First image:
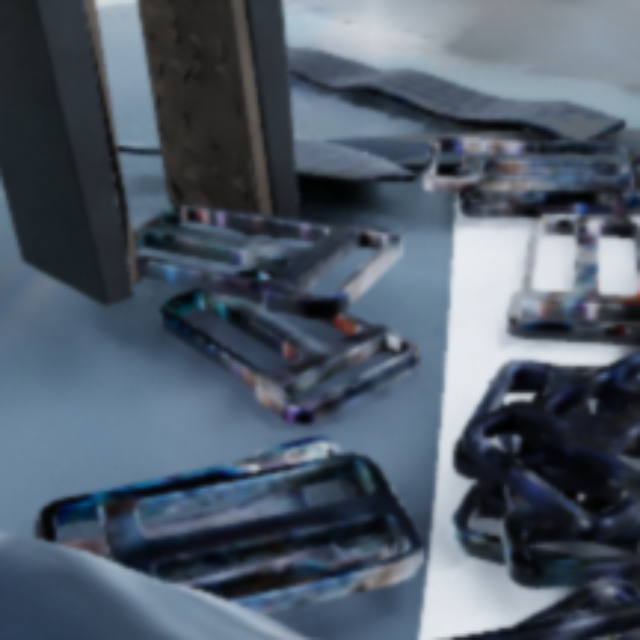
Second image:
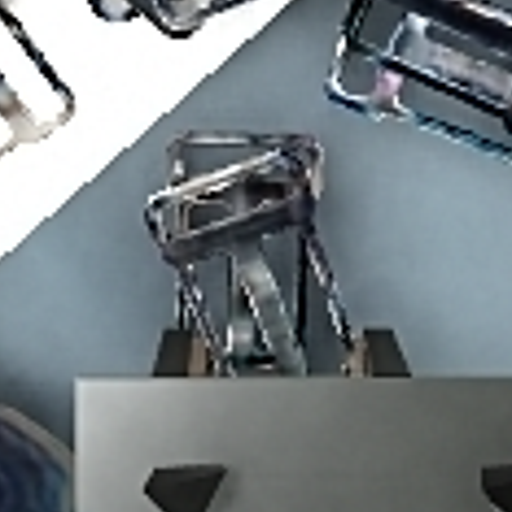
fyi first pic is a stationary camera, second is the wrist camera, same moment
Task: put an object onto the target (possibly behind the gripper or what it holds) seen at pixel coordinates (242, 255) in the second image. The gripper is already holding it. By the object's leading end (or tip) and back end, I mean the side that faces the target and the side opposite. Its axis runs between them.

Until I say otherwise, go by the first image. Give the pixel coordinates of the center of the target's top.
(279, 327)

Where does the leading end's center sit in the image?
(249, 260)

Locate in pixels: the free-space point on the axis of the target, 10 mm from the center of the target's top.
(275, 261)

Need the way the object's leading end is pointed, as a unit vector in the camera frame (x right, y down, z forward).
[0.12, 0.94, 0.32]

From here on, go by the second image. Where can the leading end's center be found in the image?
(263, 290)

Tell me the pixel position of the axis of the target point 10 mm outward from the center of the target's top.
(243, 276)

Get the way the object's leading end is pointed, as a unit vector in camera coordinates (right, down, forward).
[-0.02, -0.36, 0.93]

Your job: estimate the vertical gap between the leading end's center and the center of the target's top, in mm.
10.4 mm

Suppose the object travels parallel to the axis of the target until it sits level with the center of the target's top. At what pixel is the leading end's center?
(261, 268)

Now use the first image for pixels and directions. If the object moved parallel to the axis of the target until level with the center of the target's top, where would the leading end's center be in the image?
(254, 329)

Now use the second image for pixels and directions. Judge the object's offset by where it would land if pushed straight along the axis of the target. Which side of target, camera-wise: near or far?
Far.

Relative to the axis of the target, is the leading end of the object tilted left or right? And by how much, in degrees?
0 deg

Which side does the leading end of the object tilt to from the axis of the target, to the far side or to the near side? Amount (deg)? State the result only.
near side, 1 deg
